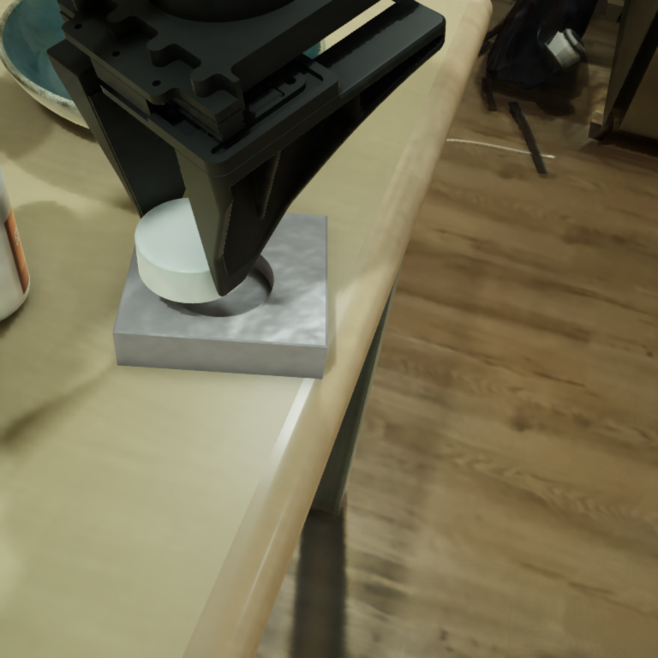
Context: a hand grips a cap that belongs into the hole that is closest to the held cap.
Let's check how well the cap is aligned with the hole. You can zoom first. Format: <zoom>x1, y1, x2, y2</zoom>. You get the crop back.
<zoom>10, 110, 310, 410</zoom>
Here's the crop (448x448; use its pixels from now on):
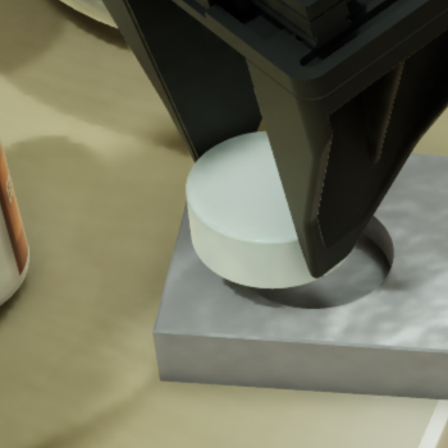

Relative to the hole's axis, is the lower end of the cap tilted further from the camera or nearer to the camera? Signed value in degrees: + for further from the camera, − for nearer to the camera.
0

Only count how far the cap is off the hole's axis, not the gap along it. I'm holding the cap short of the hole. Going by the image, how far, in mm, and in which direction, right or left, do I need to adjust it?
10.3 mm, right

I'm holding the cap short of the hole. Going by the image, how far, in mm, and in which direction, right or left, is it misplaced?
10.3 mm, left

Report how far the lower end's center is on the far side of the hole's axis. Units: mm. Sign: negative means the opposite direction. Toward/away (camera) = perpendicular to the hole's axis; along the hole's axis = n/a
-8.4

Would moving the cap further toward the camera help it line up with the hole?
No

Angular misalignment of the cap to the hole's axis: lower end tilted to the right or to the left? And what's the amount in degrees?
right, 1 degree

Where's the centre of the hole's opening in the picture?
(313, 249)

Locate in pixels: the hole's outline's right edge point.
(393, 249)

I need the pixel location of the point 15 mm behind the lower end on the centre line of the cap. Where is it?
(272, 188)

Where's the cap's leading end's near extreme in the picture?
(275, 289)

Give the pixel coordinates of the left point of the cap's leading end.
(191, 231)

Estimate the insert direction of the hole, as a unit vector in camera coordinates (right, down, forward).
[-0.11, 0.67, 0.74]

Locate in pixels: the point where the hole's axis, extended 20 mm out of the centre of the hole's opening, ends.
(313, 197)

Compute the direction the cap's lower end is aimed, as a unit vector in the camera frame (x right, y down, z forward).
[-0.09, 0.66, 0.74]

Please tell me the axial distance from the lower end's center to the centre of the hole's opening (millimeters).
15.6 mm

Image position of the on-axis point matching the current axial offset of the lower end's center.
(313, 209)

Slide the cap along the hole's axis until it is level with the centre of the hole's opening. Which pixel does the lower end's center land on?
(276, 270)
